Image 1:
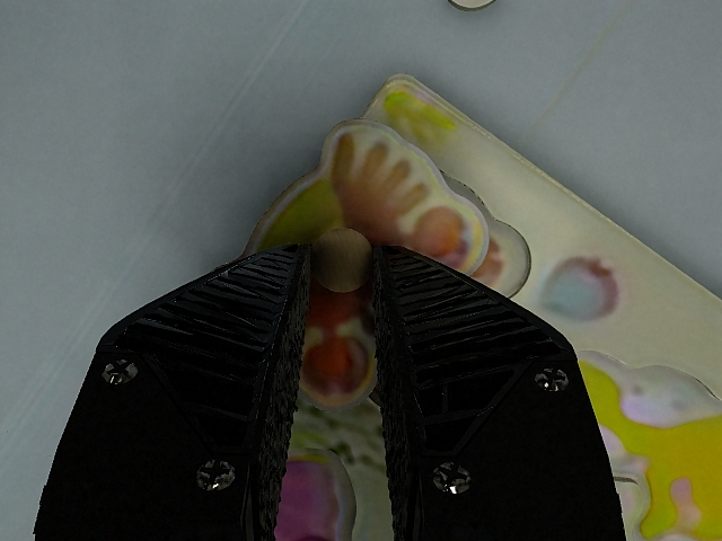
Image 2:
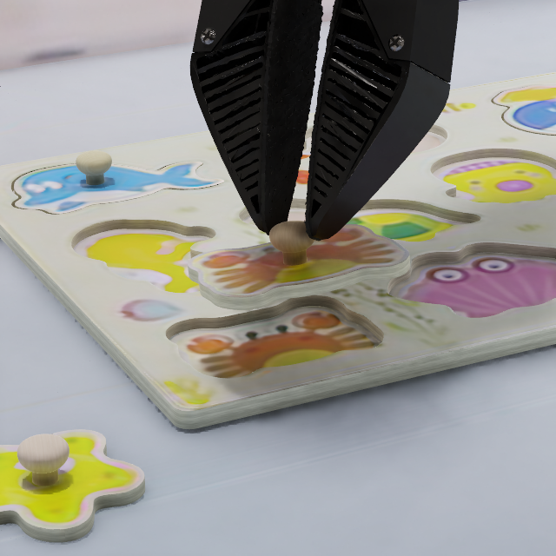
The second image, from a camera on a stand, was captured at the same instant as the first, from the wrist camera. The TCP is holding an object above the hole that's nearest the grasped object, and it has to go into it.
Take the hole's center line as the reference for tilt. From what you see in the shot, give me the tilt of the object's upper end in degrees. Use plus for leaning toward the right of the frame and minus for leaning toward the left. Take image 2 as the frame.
-4°

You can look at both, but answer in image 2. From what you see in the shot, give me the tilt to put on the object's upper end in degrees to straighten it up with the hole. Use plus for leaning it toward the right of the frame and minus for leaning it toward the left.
4°

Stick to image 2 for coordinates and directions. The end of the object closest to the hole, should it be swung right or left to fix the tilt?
It should be swung left.

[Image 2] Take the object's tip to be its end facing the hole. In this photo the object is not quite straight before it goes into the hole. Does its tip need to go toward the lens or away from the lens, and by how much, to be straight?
Away from the lens, 3°

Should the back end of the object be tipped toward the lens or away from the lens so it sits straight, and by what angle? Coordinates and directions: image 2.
Toward the lens, 3°

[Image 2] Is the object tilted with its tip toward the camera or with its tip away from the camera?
It's tilted 3° with its tip toward the camera.

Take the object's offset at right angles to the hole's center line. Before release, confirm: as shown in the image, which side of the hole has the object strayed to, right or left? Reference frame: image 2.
Right

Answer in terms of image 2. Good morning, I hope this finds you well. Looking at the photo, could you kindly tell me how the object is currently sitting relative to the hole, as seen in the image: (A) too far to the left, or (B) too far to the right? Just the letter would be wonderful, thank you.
B

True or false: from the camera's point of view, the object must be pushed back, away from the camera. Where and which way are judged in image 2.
True

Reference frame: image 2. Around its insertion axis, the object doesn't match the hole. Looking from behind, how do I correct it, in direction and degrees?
Counter-clockwise by 3°
